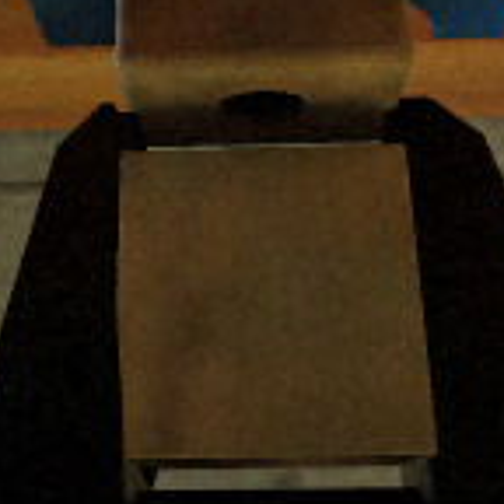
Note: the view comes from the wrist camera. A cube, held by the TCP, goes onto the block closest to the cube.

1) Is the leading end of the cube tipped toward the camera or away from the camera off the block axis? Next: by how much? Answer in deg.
0°
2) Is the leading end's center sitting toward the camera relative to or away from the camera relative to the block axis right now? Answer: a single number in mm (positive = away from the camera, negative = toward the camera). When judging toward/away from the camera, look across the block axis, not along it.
10
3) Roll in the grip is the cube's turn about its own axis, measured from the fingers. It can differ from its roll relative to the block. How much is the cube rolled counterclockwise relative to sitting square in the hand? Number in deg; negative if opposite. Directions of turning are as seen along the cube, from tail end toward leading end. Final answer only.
0
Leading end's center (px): (264, 183)
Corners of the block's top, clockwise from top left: (110, 66), (419, 56), (387, 145), (139, 152)
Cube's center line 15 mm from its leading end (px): (269, 321)
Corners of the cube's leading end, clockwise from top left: (120, 151), (405, 142), (383, 209), (150, 215)
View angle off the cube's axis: 75°
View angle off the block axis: 72°
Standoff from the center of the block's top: 5 mm
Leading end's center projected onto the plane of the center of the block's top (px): (262, 136)
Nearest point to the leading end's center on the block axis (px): (266, 159)
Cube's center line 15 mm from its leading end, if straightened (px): (270, 321)
